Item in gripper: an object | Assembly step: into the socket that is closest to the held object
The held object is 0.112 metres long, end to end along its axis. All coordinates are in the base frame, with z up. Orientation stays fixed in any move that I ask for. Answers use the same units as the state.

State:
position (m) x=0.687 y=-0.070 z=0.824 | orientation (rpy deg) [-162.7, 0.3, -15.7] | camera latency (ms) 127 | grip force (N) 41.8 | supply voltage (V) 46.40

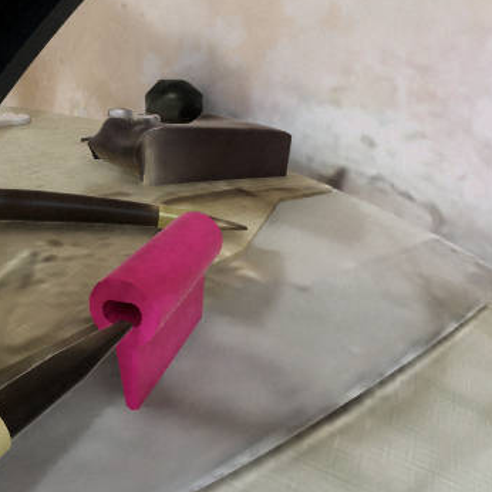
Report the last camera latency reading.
127 ms
